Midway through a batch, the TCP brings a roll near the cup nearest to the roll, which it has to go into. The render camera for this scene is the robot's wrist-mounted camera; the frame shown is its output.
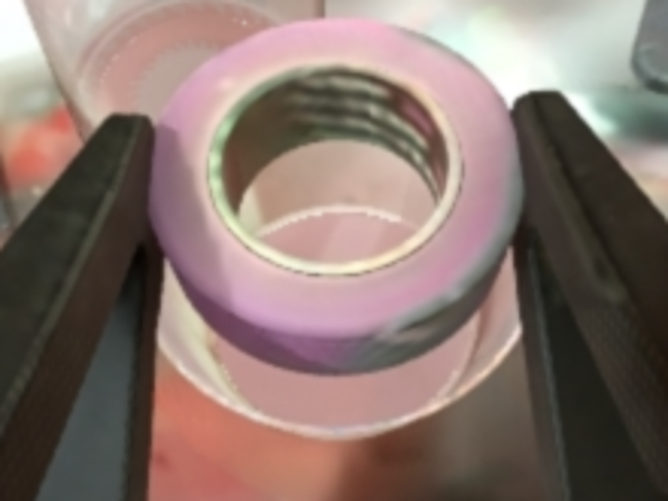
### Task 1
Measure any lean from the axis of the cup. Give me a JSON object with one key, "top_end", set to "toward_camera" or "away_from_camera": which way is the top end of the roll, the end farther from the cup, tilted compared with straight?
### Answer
{"top_end": "away_from_camera"}
